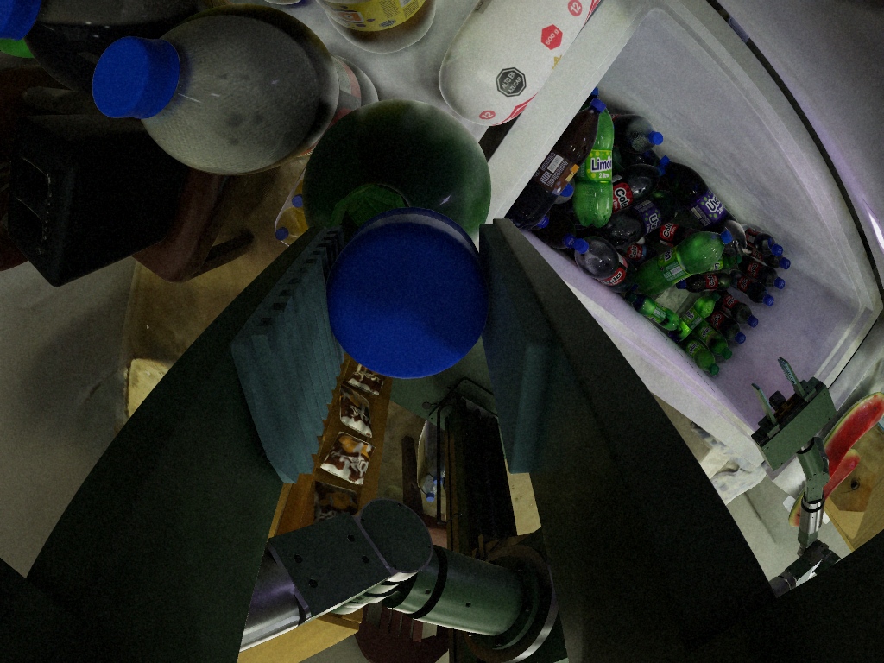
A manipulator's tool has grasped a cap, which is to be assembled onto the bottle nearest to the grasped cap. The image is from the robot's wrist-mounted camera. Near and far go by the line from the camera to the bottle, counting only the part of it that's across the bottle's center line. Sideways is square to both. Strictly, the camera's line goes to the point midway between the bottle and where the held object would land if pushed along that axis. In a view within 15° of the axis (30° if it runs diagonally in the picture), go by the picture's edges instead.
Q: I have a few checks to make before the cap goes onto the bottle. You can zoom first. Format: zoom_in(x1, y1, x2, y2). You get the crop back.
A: zoom_in(250, 150, 590, 490)
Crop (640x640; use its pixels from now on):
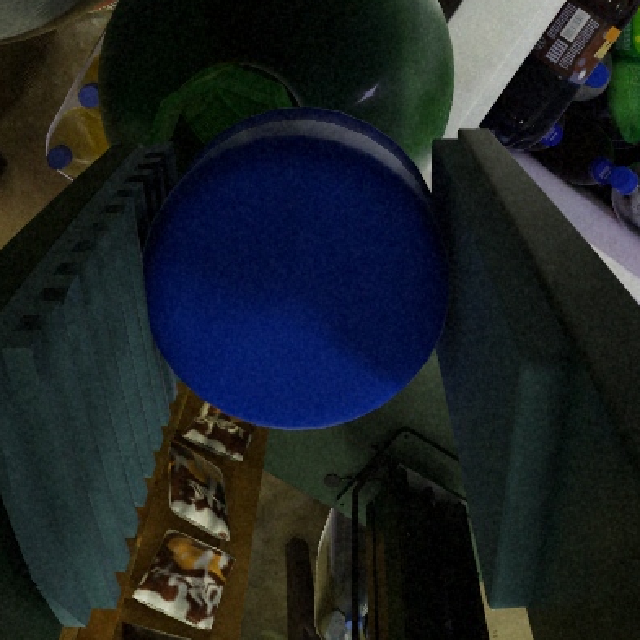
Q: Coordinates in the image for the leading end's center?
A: (301, 243)
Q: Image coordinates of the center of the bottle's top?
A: (219, 155)
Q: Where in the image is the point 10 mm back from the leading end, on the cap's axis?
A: (297, 270)
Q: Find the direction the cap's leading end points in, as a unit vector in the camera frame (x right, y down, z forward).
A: [-0.03, -0.39, 0.92]
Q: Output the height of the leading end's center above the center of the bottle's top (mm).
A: 34.4
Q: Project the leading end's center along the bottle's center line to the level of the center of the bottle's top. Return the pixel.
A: (316, 169)
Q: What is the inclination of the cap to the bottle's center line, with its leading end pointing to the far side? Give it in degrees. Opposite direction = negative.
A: +4.6
